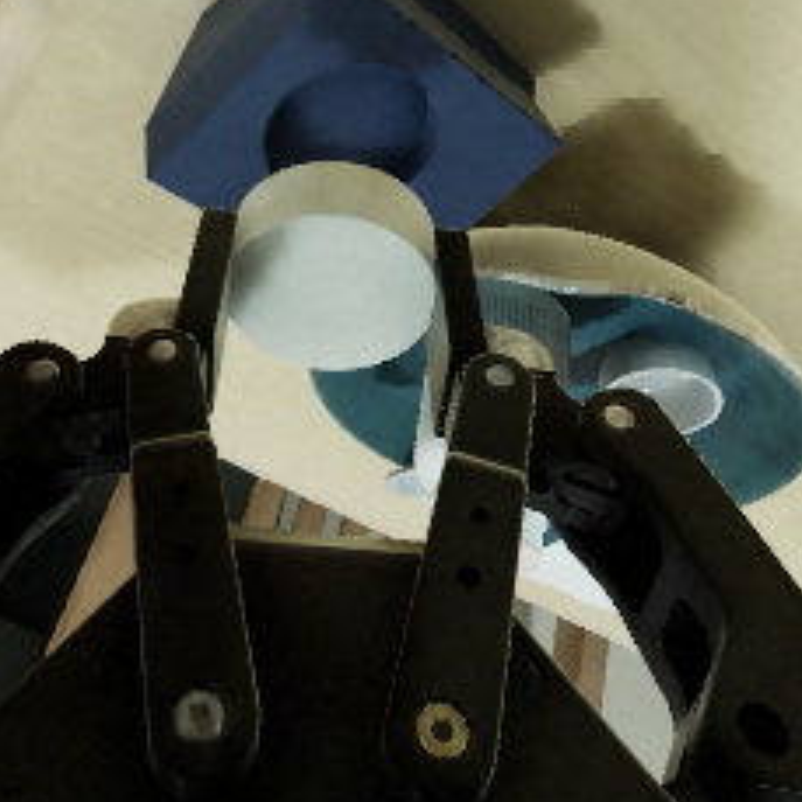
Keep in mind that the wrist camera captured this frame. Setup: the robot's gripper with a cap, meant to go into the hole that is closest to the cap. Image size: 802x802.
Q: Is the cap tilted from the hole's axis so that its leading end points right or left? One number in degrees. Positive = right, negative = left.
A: 12
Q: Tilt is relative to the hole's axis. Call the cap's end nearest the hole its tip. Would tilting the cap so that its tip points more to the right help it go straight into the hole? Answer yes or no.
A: no
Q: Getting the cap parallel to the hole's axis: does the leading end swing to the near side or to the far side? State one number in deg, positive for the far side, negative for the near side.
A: -4
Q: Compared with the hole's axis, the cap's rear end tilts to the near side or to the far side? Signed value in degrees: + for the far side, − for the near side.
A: -4
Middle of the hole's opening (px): (352, 139)
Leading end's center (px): (333, 241)
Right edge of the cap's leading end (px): (433, 225)
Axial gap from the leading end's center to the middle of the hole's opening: 35.7 mm
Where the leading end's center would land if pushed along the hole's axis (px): (306, 145)
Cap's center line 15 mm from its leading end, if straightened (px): (346, 291)
